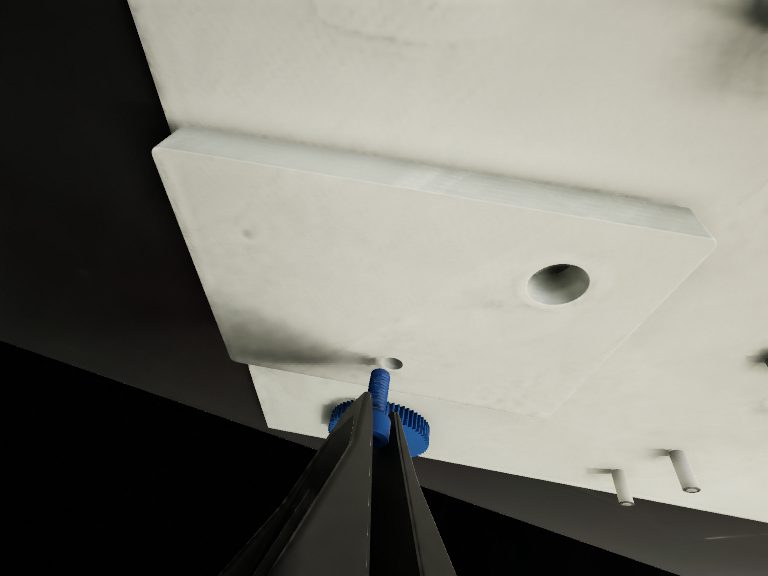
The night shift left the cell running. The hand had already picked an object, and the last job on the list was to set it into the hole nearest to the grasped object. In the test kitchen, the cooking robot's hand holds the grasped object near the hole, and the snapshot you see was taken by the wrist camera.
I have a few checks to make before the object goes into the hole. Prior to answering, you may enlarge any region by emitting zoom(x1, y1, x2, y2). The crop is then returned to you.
zoom(300, 340, 410, 450)
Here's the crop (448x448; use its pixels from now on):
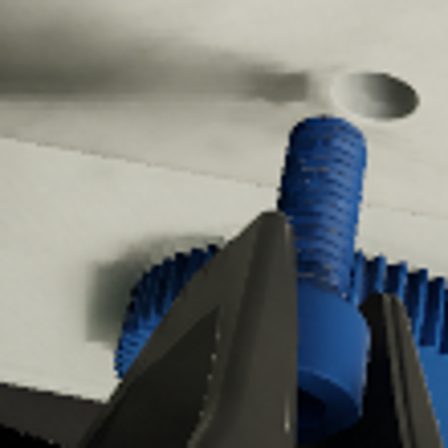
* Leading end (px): (328, 142)
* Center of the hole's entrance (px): (375, 97)
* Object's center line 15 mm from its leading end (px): (308, 270)
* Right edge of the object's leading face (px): (368, 148)
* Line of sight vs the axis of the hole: 58 degrees
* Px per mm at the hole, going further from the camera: 5.3
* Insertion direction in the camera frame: [0.15, -0.71, 0.69]
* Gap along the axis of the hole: 6.2 mm
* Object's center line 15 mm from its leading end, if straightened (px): (303, 281)
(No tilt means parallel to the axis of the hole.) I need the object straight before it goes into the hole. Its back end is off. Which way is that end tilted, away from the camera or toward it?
Toward the camera.
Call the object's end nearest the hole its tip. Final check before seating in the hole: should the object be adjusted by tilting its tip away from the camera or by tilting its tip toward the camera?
It should be adjusted by tilting its tip 8° toward the camera.
